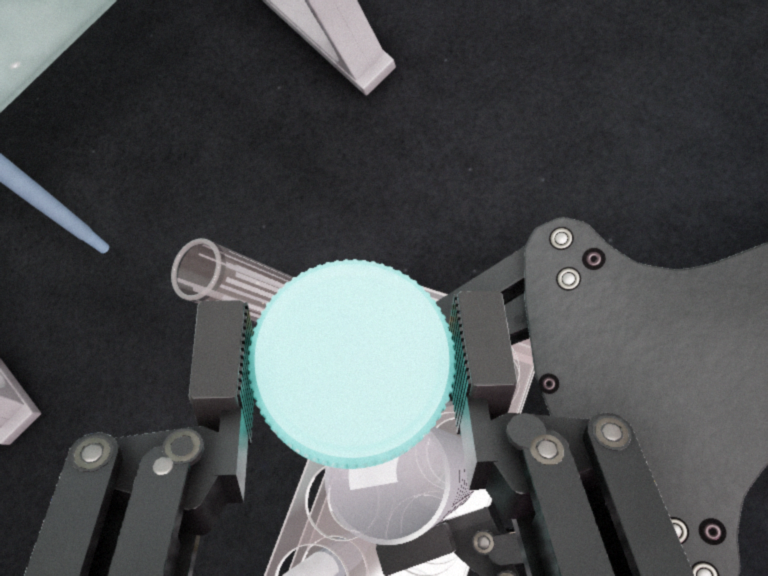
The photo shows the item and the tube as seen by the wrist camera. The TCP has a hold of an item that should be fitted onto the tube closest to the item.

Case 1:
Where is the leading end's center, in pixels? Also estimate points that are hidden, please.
(352, 368)
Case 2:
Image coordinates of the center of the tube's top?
(386, 477)
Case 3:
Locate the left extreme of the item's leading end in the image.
(254, 368)
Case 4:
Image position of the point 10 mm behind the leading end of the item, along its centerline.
(352, 361)
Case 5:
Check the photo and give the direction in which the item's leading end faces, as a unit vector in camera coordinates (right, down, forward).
[-0.05, 0.23, 0.97]
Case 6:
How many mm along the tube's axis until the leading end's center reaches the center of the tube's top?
Unclear from nearly end-on: probably 24 to 41 mm. A side view would help.
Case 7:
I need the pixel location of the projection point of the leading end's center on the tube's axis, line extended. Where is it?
(346, 481)
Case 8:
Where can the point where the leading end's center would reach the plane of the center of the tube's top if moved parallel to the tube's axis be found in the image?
(389, 389)
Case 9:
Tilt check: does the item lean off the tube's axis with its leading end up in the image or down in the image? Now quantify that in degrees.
0°
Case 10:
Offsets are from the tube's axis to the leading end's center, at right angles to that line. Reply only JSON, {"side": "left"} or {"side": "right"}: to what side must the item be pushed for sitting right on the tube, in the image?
{"side": "left"}
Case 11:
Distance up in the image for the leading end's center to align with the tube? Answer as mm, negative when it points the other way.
-19.2
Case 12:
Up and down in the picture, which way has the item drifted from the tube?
Up
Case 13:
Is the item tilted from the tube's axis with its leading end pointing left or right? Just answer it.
left
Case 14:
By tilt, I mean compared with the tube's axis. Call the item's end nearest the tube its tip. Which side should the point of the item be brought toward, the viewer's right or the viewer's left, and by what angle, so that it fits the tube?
The viewer's right, 14°
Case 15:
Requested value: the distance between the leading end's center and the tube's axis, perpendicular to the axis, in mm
19.2 mm
